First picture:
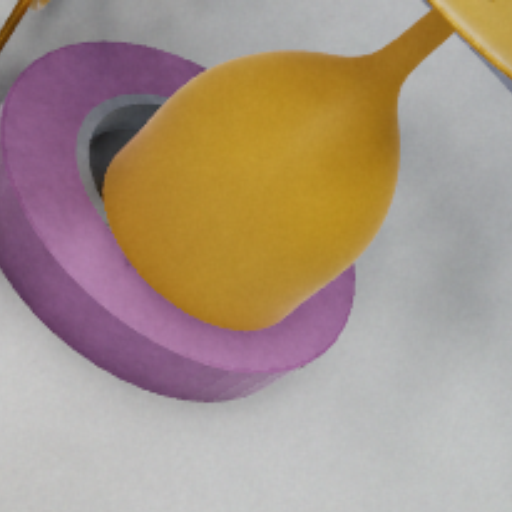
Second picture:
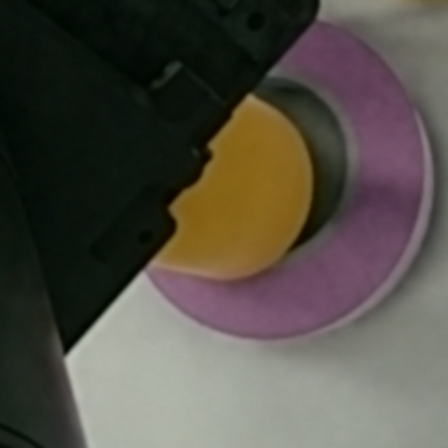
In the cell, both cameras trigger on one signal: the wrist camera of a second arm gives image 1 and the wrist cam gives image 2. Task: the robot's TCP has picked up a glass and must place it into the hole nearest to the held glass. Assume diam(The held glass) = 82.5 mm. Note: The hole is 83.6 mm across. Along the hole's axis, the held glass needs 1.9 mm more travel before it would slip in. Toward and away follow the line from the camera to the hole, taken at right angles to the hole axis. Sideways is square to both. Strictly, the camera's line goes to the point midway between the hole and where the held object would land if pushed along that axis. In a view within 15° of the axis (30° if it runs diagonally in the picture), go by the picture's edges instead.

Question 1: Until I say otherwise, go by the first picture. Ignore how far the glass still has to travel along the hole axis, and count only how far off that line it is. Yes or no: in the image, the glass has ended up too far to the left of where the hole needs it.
No

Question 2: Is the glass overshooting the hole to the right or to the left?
right

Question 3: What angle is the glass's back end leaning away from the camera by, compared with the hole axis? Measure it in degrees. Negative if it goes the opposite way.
-1

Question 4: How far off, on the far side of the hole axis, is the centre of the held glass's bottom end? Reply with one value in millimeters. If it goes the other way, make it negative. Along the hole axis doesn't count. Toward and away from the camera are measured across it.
-12.3

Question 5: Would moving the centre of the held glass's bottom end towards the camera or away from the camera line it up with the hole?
away
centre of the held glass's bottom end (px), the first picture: (206, 230)
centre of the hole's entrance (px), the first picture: (193, 192)
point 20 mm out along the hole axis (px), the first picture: (218, 167)
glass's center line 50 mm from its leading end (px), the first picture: (275, 167)
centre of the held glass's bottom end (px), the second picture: (226, 184)
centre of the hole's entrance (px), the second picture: (258, 162)
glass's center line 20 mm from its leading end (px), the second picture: (209, 177)
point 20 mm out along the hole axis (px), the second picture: (243, 154)
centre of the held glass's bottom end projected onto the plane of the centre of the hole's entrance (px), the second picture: (228, 184)
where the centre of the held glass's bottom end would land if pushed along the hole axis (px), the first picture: (204, 232)

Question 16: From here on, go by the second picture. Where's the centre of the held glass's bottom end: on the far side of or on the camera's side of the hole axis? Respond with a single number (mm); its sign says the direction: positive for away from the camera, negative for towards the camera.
9.6

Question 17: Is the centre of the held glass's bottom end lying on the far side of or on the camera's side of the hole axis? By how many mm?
far side, 9.6 mm
